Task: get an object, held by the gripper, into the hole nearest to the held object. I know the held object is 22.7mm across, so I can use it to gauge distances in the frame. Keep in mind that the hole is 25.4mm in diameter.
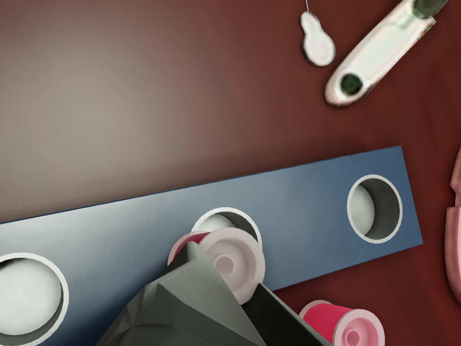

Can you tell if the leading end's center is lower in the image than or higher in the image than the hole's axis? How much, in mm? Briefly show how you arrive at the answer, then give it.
Leading end at [199, 264], hole at [226, 247]
Gap along the axis ≈ 1.4 mm
Pushed straight in, it lands at [198, 264]
Its miss has a component of 19.9 px toward the bottom of the picture
Scale that way ≈ 2.91 px/mm
Offset = 19.9 / 2.91 = 6.8 mm
=> Lower, 6.8 mm

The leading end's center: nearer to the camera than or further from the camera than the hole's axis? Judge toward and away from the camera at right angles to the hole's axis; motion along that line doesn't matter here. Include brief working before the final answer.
Leading end at [199, 264], hole at [226, 247]
Gap along the axis ≈ 1.4 mm
Pushed straight in, it lands at [198, 264]
Its miss has a component of 26.0 px nearer to the camera
Scale that way ≈ 2.68 px/mm
Offset = 26.0 / 2.68 = 9.7 mm
=> Nearer

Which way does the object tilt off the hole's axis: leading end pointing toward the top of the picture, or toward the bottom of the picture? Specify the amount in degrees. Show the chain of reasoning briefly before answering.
Leading end at [199, 264]
20 mm back along its center line: [220, 265]
If it were straight, that would be at [220, 268]
The difference has a component of 2.1 px toward the top of the picture
At about 3.38 px/mm, that's 2.1 / 3.38 = 0.6 mm
Its tail end leans asin(0.6 / 20) = 2° that way, so its leading end points toward the bottom of the picture
=> Down, 2°

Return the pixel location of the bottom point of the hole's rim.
[221, 283]

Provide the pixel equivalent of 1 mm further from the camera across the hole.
2.6

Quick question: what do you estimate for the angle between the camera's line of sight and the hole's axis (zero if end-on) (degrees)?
22°

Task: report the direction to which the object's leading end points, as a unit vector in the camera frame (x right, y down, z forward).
[-0.38, 0.15, 0.91]
